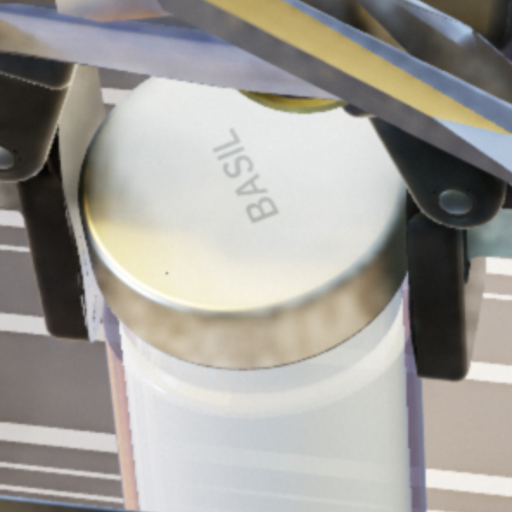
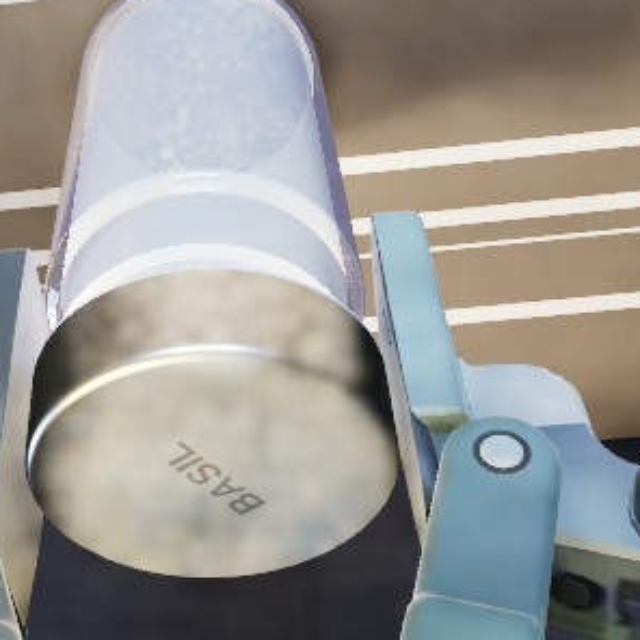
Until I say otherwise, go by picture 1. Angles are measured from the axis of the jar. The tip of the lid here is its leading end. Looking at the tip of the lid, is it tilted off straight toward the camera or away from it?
Away
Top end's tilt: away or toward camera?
toward
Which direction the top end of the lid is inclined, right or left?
It is inclined to the left.
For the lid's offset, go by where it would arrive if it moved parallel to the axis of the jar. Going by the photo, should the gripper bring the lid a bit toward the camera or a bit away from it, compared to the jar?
A bit away from the camera, 1.8 mm.
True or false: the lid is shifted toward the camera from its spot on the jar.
True
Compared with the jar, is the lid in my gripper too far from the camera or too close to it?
It's too close to the camera.
